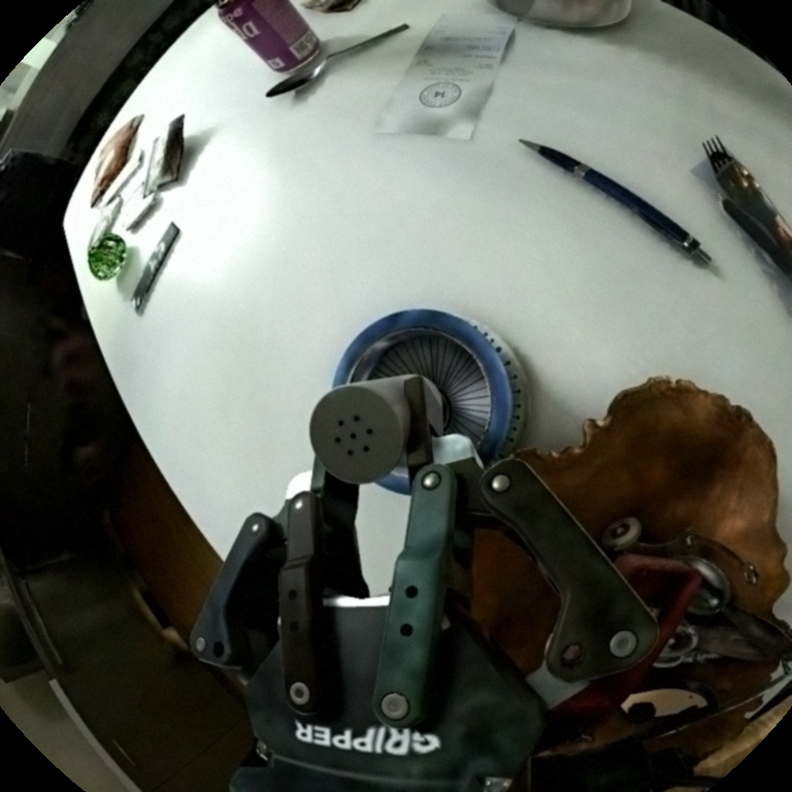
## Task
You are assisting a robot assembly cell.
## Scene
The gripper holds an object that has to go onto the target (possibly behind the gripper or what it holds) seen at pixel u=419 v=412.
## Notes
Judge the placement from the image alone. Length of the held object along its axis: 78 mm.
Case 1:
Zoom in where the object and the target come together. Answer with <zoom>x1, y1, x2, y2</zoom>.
<zoom>260, 290, 480, 510</zoom>
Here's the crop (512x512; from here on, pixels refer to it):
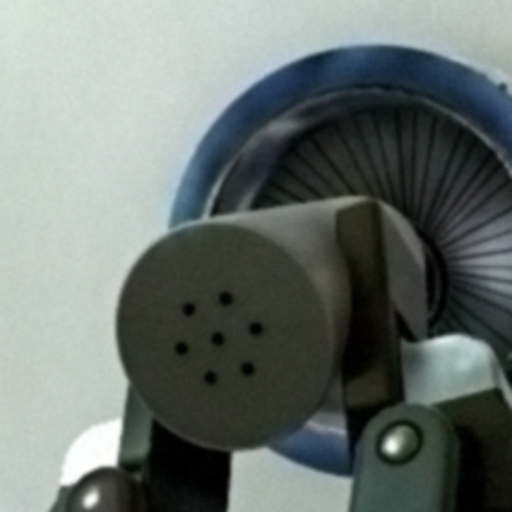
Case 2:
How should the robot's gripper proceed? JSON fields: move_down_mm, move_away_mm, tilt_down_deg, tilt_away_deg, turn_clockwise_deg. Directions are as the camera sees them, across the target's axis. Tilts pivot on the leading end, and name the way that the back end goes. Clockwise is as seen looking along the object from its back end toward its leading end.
{"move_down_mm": 4.6, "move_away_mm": -1.4, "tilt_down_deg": -6, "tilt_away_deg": 3, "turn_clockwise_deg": 0}
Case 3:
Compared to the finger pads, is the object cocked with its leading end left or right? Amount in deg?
Left, 1 degree
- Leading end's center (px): (354,267)
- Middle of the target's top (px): (371,285)
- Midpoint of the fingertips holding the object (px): (286,268)
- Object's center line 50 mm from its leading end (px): (285,303)
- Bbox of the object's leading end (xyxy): [287, 196, 424, 335]
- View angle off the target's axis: 16 degrees
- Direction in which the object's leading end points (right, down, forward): [0.27, -0.10, 0.96]
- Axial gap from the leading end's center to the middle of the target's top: 7.1 mm
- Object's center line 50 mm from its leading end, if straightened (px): (264,272)
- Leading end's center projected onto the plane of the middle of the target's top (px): (364,266)
